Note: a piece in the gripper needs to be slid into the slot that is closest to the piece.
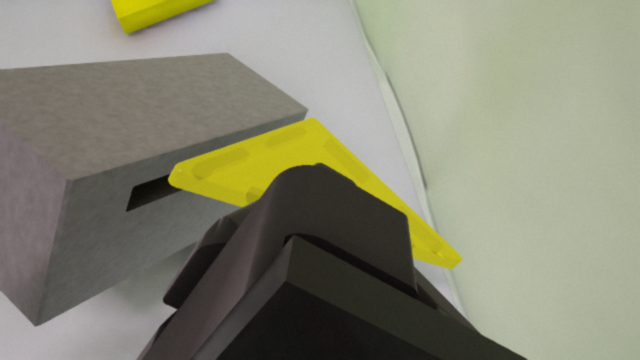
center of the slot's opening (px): [217, 167]
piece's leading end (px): [253, 141]
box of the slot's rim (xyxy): [125, 135, 282, 212]
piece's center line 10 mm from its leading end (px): [276, 164]
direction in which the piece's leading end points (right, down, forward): [-0.71, -0.69, 0.16]
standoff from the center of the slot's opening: 13 mm
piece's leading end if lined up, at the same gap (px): [245, 189]
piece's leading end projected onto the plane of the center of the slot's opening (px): [222, 118]
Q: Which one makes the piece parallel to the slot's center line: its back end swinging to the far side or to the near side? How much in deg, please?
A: 6.0° to the near side
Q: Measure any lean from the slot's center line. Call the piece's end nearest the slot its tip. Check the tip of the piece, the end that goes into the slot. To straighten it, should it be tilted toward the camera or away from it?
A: Away from it
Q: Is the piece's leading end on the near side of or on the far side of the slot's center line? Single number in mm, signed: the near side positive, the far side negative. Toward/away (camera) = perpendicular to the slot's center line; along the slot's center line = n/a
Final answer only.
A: 19
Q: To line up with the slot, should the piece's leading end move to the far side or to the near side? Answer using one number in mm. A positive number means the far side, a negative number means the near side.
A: 19
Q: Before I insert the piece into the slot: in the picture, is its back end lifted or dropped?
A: Dropped
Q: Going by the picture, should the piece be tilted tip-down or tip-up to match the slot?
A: tip-down
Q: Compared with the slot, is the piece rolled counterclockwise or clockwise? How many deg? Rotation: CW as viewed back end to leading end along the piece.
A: 0.6° clockwise
